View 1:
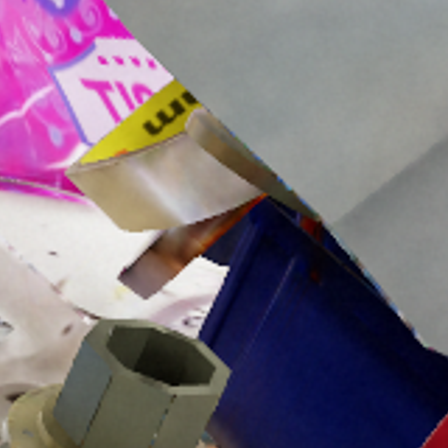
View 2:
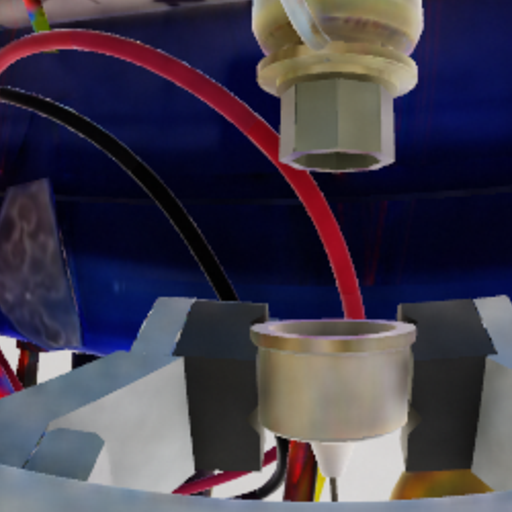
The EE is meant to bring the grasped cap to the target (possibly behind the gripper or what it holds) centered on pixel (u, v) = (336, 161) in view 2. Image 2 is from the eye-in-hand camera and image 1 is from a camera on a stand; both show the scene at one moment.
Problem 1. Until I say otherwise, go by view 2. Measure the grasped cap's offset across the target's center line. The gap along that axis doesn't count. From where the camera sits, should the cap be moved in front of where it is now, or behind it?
in front

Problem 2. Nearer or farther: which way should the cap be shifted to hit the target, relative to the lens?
Nearer

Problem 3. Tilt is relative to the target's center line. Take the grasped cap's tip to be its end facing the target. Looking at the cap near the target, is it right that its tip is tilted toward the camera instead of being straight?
Yes

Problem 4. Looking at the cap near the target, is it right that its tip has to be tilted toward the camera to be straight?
No

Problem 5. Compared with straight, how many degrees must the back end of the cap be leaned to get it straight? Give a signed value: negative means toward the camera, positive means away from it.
-5°
